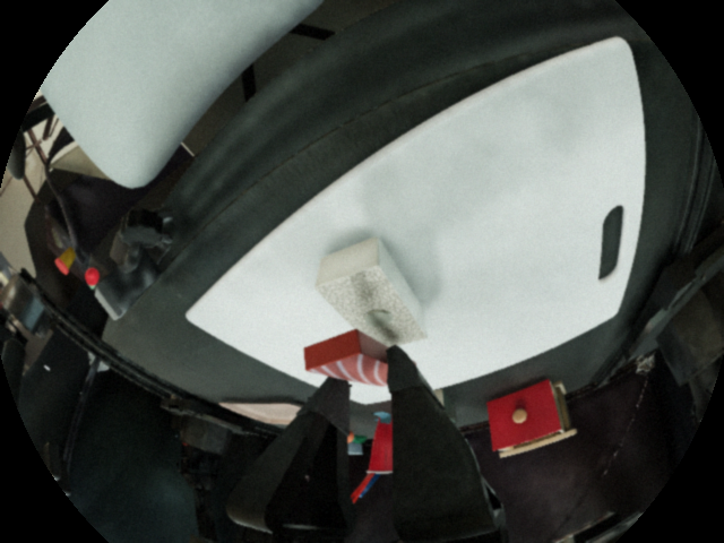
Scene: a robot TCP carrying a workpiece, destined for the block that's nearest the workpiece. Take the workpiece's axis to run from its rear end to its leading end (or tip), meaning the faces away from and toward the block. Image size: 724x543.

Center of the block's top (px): (378, 320)
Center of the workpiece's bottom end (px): (371, 357)
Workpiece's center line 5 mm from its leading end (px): (373, 366)
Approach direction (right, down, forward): [0.02, -0.71, 0.70]
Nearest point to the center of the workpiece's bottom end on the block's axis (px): (378, 356)
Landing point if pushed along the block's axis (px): (371, 321)

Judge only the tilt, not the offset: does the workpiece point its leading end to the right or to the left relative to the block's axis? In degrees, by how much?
12° left

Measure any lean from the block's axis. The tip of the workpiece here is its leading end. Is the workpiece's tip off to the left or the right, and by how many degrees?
The left, 12°

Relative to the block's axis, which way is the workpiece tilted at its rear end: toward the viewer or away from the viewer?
Away

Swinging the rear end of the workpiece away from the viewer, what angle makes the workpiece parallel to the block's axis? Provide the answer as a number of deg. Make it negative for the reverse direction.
-9

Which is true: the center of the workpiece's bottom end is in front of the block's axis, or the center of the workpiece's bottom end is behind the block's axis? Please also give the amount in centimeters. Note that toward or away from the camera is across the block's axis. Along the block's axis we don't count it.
0.09 cm behind
